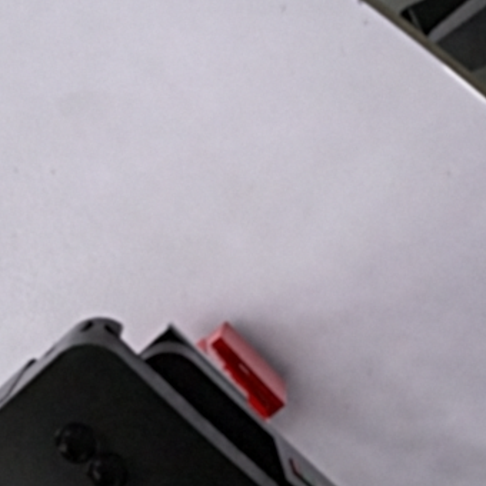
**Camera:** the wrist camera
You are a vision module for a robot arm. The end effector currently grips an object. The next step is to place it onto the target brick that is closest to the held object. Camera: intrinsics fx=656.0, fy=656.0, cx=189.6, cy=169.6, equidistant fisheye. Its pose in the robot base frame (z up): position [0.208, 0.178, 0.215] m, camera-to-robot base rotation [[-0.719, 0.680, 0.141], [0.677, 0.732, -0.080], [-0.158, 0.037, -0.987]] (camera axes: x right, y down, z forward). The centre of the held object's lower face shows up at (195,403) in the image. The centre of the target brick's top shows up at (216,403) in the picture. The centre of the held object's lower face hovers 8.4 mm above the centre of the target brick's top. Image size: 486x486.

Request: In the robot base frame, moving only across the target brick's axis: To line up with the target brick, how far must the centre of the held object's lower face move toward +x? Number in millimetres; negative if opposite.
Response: -2
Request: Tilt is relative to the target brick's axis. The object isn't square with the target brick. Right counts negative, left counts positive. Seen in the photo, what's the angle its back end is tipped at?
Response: -10.0°
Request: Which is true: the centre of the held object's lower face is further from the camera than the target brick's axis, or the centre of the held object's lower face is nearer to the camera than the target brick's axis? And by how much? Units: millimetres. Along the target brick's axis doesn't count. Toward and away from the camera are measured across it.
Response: nearer, 1 mm
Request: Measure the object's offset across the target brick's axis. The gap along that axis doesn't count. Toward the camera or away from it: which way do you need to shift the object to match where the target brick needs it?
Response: Away
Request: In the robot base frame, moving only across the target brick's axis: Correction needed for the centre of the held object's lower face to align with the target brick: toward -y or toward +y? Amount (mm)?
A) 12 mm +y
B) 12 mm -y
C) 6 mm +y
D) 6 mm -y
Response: C
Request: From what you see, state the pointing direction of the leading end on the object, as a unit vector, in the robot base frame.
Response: [0.11, -0.14, -0.98]
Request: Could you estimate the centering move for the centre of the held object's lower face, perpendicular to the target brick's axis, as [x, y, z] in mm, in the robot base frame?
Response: [-2.0, 5.8, 0.0]
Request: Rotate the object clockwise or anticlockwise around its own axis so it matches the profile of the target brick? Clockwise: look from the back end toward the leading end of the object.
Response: anticlockwise
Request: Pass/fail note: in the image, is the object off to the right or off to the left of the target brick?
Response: Off to the left
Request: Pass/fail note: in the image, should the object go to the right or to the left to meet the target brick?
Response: To the right
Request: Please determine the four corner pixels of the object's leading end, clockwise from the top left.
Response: (122,395), (204,336), (266,410), (186,465)
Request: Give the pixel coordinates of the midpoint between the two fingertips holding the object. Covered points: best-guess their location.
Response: (182,421)
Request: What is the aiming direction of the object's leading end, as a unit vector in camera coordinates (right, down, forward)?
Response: [-0.02, -0.06, 1.00]
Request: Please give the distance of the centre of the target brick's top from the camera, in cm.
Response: 21.0 cm
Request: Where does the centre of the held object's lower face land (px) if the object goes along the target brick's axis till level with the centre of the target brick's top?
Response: (199,394)
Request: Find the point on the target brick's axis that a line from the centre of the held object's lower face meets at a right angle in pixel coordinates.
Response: (213,413)
